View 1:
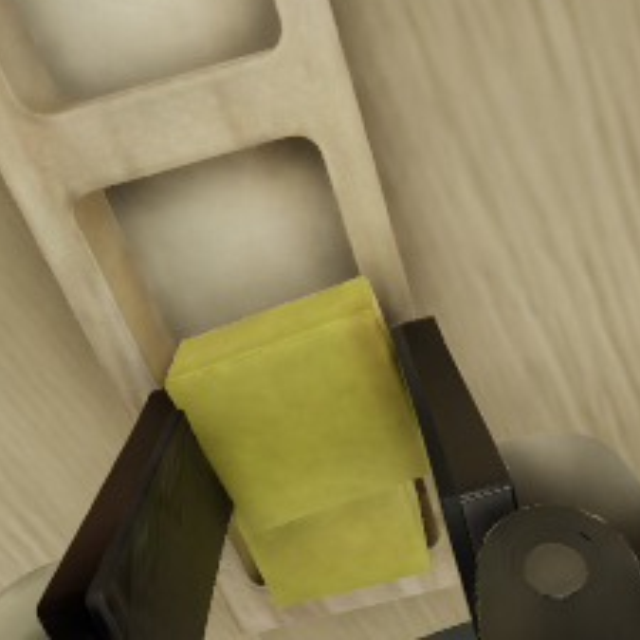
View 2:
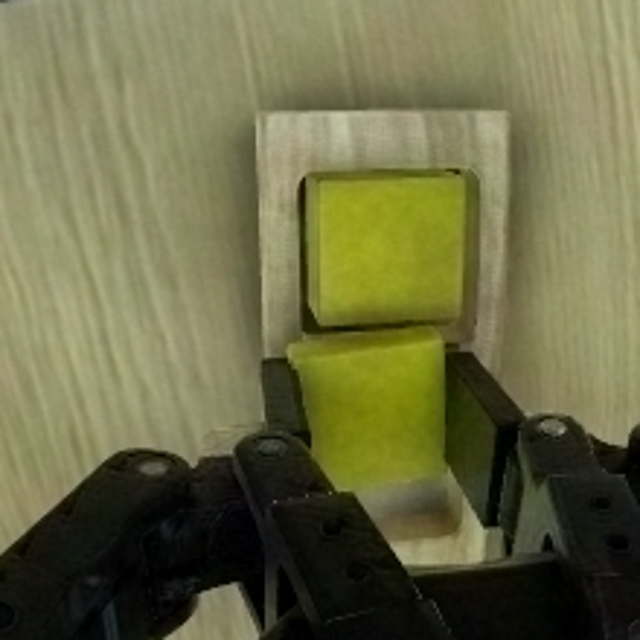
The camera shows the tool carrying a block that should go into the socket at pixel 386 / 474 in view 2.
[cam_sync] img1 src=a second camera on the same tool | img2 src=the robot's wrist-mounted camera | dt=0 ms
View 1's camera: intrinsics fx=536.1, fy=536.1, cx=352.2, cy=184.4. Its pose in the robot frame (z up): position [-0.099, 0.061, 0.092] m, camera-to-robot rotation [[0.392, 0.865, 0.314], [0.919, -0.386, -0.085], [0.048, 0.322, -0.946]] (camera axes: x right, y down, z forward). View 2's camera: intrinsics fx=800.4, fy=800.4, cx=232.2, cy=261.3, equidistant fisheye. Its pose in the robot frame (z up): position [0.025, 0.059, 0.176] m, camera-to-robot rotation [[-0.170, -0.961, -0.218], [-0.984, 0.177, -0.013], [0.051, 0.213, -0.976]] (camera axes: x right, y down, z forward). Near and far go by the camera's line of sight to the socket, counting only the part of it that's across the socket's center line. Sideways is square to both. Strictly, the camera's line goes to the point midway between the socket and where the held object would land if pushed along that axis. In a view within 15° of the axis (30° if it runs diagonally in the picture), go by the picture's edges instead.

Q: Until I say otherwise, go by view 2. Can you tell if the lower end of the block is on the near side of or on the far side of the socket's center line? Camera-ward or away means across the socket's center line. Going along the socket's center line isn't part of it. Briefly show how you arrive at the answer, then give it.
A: View 2: leading end at x=364, y=401, socket at x=386, y=474
View 1: leading end at x=308, y=382, socket at x=231, y=274
Let g be the gap along the axis, d the offset away from view 2's camera, and s the offset to the right in view 2
s ≈ 3.0 mm
In view 2 it looks -16.3 mm out along the axis: 0.51 g + 0.86 d - 0.01 s = -16.3
In view 1 it looks 13.1 mm out along the axis: 0.49 g - 0.41 d + 0.77 s = 13.1
Solving: g = 4.1 mm, d = -21.4 mm
Answer: near side

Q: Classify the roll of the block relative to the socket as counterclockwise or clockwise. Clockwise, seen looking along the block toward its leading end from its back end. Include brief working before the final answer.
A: Across its leading end, its midline runs from x=292, y=411 to x=434, y=391
Matched to the socket, that would run from x=292, y=405 to x=434, y=396
So it's rolled about 5° counterclockwise
Answer: counterclockwise

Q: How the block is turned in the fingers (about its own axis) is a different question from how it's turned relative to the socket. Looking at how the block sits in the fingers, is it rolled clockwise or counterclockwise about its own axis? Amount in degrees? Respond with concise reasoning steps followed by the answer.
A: Across its leading end, its midline runs from x=292, y=411 to x=434, y=391
Square in the fingers, that would run from x=292, y=404 to x=434, y=397
So it's rolled about 5° counterclockwise
Answer: counterclockwise, 5°

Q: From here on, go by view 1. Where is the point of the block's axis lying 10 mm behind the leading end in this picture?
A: x=307, y=428

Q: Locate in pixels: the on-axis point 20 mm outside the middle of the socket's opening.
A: x=205, y=350

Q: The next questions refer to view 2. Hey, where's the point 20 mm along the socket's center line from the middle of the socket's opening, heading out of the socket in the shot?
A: x=408, y=516

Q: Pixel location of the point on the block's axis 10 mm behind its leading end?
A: x=373, y=419

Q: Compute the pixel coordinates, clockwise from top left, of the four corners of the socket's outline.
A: x=302, y=403, x=473, y=390, x=460, y=535, x=302, y=550

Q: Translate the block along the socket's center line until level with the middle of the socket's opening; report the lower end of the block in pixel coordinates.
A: x=360, y=394

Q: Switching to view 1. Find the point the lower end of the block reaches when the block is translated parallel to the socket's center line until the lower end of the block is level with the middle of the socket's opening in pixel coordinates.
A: x=308, y=366

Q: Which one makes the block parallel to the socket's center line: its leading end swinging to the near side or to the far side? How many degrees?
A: 0°

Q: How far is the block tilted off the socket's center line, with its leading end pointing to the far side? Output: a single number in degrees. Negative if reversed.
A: 0
